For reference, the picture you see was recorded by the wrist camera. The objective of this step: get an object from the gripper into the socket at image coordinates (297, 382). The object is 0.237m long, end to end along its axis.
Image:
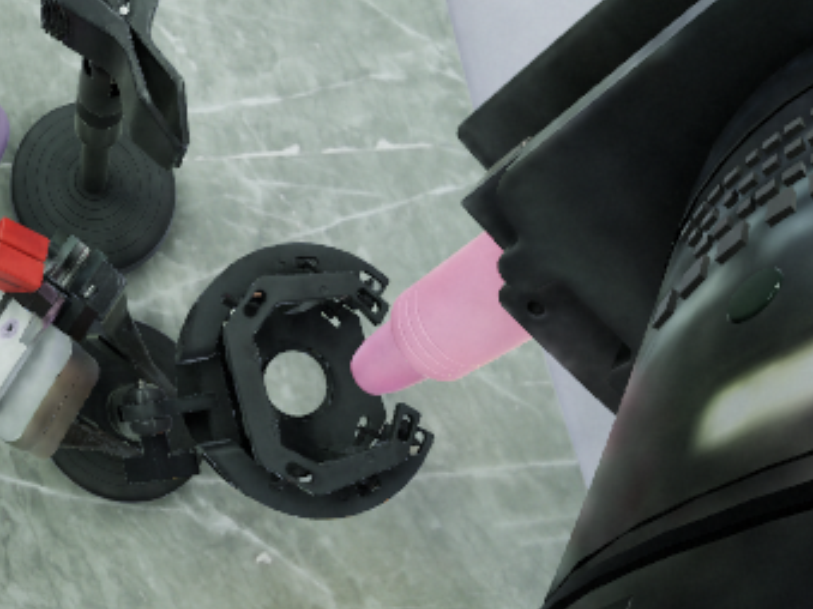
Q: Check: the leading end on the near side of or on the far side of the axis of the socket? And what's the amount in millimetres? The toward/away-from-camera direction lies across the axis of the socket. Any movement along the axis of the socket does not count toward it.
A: Far side, 8.9 mm
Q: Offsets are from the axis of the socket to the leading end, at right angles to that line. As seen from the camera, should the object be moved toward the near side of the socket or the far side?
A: near
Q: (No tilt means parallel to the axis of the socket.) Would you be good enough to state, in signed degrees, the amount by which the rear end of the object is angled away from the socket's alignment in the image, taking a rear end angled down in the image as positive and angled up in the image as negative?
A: -14.3°
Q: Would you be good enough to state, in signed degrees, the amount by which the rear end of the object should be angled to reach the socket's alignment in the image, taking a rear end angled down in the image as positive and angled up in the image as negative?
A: +14.3°
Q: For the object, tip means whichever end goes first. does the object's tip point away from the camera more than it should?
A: no
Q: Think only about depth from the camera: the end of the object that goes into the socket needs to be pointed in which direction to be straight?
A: Away from the camera
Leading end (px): (369, 373)
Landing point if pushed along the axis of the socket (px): (317, 380)
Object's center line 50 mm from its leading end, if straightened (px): (437, 362)
